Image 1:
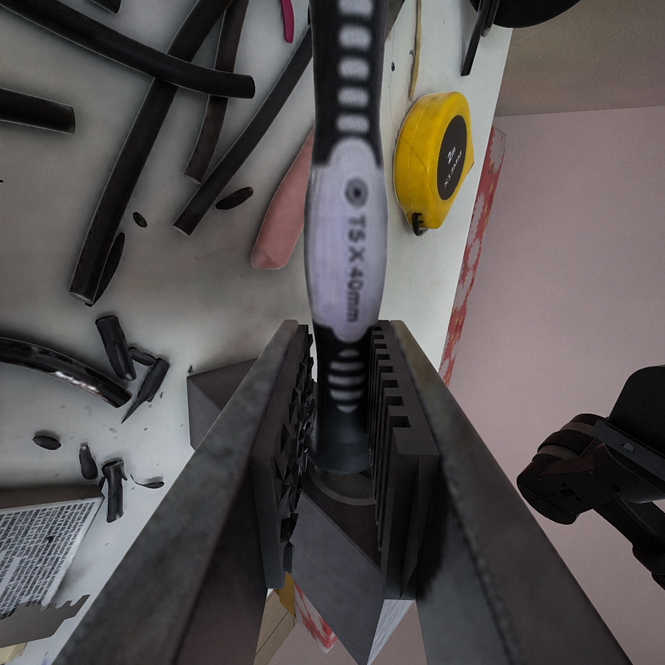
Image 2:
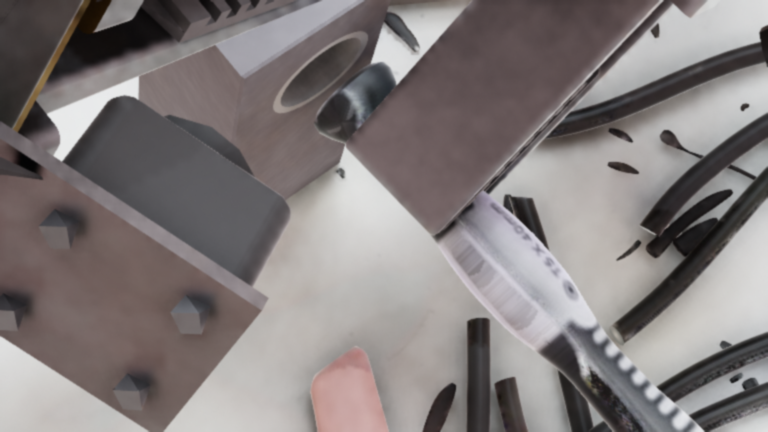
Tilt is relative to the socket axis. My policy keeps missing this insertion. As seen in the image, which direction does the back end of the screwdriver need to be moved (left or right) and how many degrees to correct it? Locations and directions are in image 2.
Left, 3 degrees

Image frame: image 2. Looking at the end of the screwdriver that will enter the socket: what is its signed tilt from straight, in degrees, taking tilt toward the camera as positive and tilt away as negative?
6°

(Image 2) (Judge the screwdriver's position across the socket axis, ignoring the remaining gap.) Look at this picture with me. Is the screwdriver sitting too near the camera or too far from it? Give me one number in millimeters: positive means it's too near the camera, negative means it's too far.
-2.8 mm

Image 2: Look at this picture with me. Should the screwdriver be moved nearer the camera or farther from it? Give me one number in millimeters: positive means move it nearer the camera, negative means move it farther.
+2.8 mm

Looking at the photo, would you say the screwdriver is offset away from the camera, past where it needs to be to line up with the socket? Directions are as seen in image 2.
Yes

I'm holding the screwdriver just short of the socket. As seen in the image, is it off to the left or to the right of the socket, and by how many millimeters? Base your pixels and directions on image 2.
To the right, 1.4 mm
